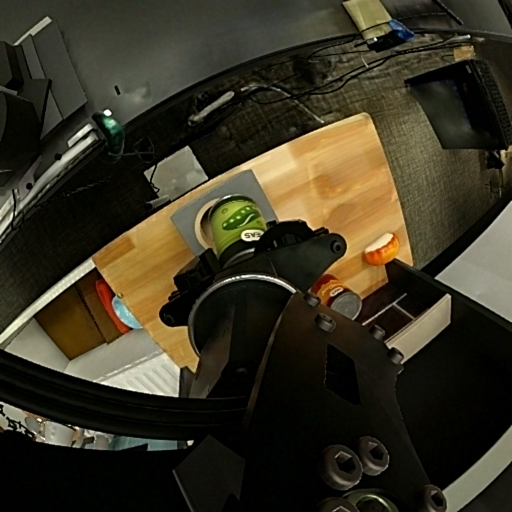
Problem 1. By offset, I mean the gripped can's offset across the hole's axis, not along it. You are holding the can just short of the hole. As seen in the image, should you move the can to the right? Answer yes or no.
No
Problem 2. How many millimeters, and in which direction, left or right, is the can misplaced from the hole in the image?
7.1 mm, right
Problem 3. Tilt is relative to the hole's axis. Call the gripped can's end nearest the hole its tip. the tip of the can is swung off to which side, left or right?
left
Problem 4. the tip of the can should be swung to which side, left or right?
right
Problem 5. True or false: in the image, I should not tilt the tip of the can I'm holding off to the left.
True
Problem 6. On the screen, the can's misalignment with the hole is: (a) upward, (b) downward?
(a) upward
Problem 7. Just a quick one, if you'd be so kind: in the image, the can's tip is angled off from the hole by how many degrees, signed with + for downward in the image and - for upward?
-32°
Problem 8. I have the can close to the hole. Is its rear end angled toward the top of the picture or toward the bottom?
Bottom
